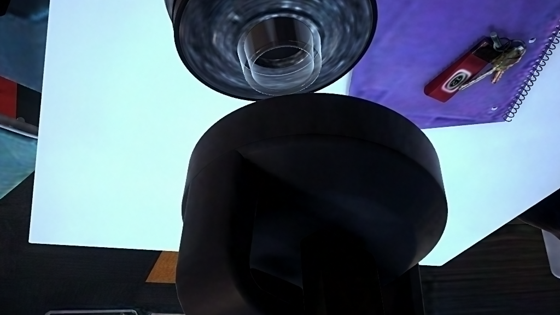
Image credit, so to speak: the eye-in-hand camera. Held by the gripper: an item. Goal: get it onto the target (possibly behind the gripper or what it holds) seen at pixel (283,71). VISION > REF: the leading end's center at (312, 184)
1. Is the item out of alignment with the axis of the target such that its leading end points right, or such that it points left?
Right
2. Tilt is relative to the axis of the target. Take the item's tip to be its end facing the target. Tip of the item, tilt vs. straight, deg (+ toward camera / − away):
-9°
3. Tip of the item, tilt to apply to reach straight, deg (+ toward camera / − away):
9°
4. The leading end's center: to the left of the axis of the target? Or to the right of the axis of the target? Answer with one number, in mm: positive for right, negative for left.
3.1
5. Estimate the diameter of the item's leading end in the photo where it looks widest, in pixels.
252 px
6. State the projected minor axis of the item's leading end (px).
158 px
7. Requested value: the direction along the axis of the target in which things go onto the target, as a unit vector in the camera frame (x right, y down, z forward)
[-0.12, -0.82, 0.55]
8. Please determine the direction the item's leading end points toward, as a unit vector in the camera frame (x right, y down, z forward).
[0.04, -0.75, 0.66]
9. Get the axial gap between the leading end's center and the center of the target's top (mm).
49.2 mm
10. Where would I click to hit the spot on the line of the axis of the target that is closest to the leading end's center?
(303, 188)
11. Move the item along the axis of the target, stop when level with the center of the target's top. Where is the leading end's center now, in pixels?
(291, 66)
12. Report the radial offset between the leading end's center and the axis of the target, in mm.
3.4 mm
